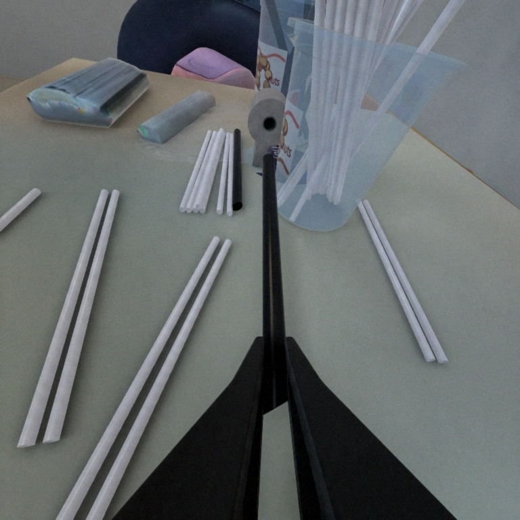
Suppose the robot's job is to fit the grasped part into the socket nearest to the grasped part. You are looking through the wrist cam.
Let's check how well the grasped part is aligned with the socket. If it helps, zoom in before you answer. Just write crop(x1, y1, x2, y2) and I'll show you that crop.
crop(220, 110, 320, 210)
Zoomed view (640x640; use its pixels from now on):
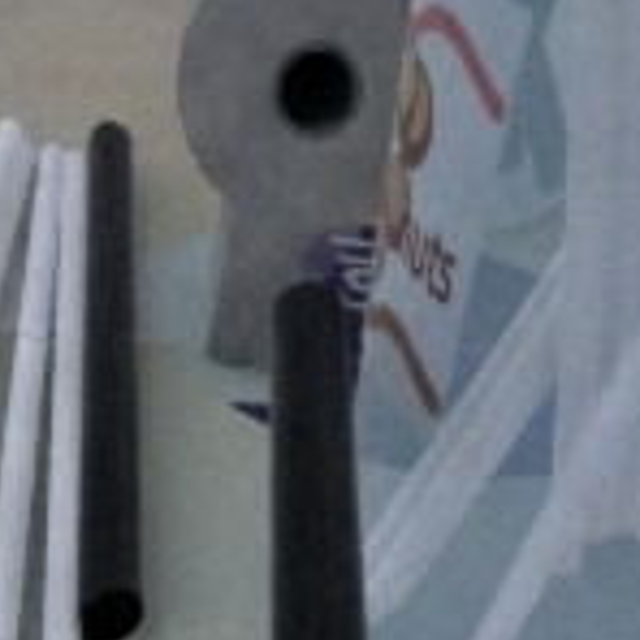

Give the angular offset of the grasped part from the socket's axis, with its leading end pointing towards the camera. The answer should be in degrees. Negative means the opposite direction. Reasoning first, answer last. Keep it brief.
Leading end at [308, 318]
50 mm back along its center line: [314, 517]
If it were straight, that would be at [315, 502]
The difference has a component of 14.7 px further from the camera
At about 7.09 px/mm, that's 14.7 / 7.09 = 2.1 mm
Its rear end leans asin(2.1 / 50) = 2° that way, so its leading end points nearer to the camera
So: 2

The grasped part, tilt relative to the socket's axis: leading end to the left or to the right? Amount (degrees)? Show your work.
Leading end at [308, 318]
50 mm back along its center line: [314, 517]
If it were straight, that would be at [315, 502]
The difference has a component of 1.7 px to the left
At about 7.98 px/mm, that's 1.7 / 7.98 = 0.2 mm
Its rear end leans asin(0.2 / 50) = 0° that way
So: 0°
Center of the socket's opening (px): [317, 91]
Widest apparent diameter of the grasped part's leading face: 77 px
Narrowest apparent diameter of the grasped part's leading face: 73 px
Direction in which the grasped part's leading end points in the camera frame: [0.01, -0.77, 0.64]
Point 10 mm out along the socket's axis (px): [318, 111]
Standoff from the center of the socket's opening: 93.3 mm
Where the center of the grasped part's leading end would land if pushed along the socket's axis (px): [299, 91]
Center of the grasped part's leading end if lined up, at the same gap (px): [331, 318]
